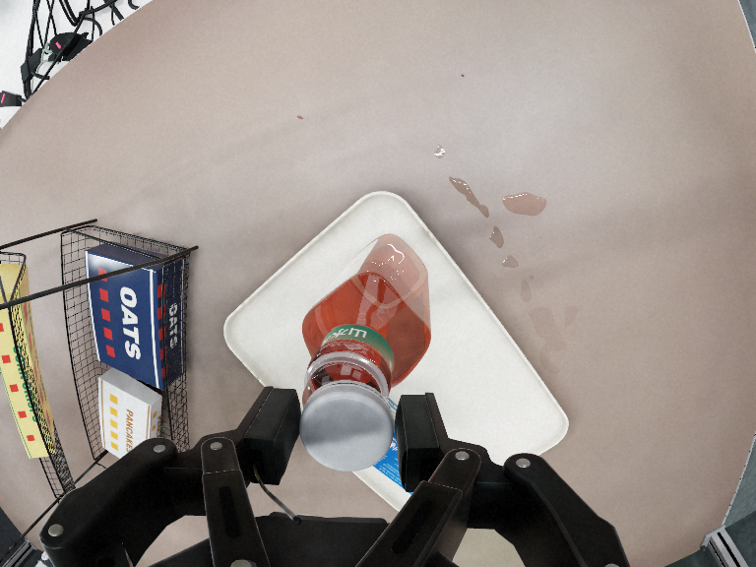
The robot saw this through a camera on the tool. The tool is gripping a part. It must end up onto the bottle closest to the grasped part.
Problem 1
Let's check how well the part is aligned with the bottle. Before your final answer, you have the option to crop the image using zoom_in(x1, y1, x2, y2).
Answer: zoom_in(280, 340, 440, 500)
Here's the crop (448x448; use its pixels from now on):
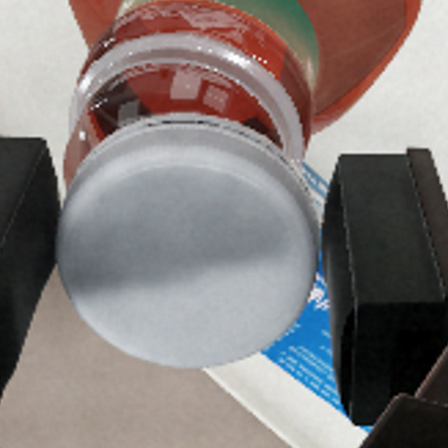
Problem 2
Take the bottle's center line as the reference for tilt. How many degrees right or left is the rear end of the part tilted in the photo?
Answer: 3° right.
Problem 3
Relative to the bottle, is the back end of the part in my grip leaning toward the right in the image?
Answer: Yes
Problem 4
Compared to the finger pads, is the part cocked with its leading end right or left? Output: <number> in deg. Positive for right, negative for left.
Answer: 0
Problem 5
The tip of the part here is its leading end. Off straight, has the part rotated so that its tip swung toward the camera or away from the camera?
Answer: Away from the camera
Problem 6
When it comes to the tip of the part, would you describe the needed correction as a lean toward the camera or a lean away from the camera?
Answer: Toward
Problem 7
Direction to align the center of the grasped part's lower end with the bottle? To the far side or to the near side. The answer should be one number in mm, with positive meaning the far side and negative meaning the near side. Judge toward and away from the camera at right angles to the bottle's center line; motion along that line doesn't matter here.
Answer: -2
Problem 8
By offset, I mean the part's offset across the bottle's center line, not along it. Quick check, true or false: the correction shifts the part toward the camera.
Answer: True
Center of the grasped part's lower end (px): [190, 230]
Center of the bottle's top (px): [168, 186]
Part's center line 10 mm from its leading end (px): [185, 260]
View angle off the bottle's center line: 36°
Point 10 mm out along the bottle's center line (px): [155, 222]
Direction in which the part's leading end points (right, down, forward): [0.00, -0.12, 0.99]
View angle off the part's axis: 28°
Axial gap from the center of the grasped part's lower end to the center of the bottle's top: 7 mm
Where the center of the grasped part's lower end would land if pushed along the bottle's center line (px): [197, 206]
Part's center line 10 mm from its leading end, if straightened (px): [178, 269]
